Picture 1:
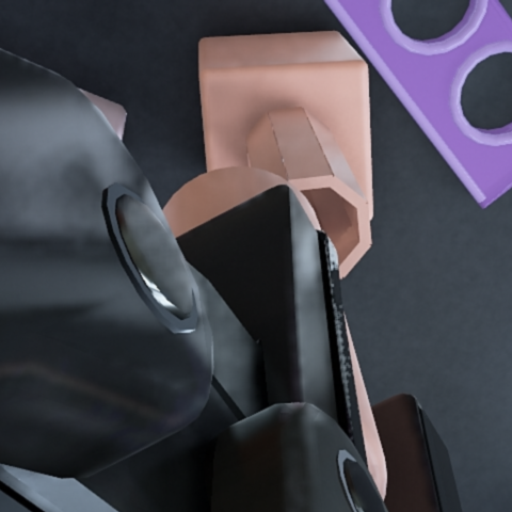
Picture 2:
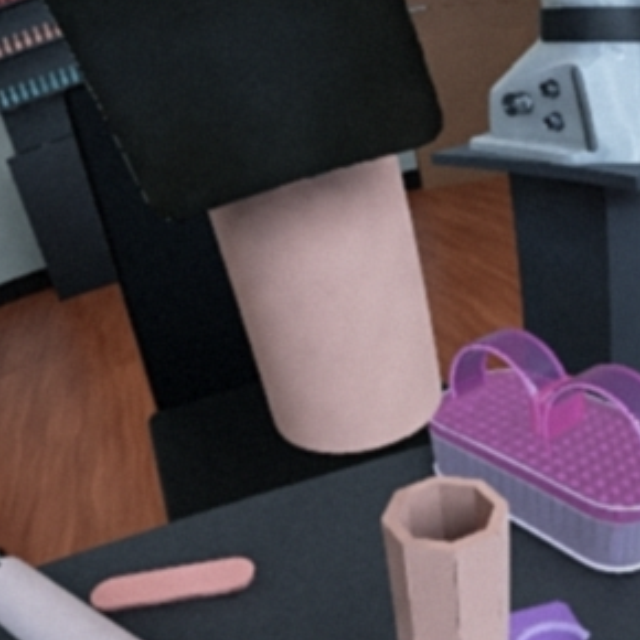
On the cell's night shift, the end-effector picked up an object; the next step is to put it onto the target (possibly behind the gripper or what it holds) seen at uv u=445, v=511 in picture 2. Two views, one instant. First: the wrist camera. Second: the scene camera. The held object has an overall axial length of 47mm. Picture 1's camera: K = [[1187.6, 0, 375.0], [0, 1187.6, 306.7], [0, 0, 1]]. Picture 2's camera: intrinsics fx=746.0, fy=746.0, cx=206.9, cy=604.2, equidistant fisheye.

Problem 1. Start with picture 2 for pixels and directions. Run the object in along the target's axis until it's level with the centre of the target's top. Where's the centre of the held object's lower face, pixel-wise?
(372, 488)
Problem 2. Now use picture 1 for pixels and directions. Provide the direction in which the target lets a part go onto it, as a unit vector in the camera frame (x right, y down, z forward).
[-0.14, -0.34, 0.93]
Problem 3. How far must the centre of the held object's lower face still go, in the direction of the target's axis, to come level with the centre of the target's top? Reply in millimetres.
11.3 mm
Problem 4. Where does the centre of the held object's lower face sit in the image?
(238, 245)
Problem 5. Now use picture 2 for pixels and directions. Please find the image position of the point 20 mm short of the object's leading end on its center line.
(313, 224)
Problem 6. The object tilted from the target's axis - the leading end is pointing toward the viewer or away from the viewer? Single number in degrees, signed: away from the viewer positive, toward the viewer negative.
6
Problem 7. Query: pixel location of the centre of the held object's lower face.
(357, 400)
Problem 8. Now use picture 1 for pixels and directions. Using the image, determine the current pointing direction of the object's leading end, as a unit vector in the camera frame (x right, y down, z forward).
[-0.16, -0.43, 0.89]
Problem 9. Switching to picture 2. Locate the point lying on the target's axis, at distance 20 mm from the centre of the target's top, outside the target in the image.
(425, 336)
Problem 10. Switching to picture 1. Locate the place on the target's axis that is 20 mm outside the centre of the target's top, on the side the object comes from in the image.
(334, 285)
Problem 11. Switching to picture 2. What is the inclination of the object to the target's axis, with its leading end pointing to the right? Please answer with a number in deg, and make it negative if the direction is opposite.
2
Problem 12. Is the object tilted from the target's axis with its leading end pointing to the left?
No
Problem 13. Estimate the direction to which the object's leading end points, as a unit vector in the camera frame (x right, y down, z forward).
[0.30, 0.65, 0.69]
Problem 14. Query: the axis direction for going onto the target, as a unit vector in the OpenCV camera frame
[0.26, 0.73, 0.63]
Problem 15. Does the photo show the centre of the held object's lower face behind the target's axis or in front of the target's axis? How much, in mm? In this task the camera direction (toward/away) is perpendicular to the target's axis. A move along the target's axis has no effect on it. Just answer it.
Behind, 5.9 mm
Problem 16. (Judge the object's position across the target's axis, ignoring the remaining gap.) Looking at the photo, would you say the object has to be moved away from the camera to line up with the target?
No
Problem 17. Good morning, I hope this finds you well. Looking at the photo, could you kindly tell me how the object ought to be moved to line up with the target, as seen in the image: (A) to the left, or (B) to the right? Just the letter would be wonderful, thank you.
B
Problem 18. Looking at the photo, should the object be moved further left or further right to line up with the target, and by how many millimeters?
Further right, 7.7 mm
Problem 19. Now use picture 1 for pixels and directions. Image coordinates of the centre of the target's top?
(316, 230)
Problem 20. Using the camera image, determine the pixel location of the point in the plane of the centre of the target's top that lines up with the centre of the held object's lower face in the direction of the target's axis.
(235, 217)
